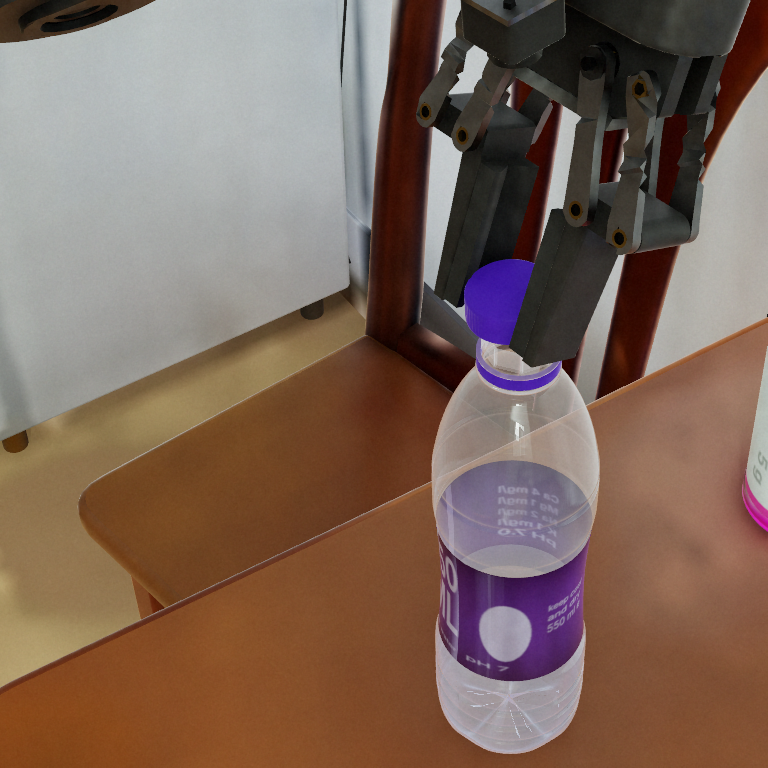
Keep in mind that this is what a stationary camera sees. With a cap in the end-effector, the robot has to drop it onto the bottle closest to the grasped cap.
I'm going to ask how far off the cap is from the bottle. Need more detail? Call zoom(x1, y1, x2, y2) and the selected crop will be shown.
zoom(460, 250, 620, 410)
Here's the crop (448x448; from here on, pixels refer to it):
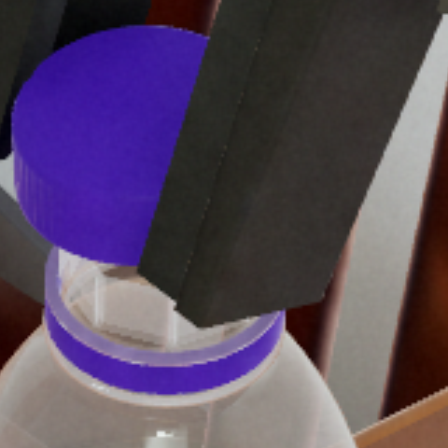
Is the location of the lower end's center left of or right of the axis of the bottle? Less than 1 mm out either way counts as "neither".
left
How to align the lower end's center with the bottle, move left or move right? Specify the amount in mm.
3.2 mm right
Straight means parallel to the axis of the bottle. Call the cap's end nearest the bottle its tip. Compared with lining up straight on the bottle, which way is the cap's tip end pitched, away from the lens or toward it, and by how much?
Away from the lens, 3.4°
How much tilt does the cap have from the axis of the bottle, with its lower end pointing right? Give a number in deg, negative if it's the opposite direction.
5.0
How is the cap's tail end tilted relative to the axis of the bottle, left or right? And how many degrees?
5.0° left
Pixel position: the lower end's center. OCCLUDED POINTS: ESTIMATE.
(143, 175)
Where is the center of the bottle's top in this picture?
(166, 227)
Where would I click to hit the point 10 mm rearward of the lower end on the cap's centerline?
(137, 118)
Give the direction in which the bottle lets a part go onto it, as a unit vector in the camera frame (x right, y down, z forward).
[0.04, 0.72, 0.69]
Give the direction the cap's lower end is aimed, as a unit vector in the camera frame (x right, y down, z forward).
[0.13, 0.68, 0.72]
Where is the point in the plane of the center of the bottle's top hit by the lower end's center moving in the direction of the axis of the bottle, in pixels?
(142, 223)
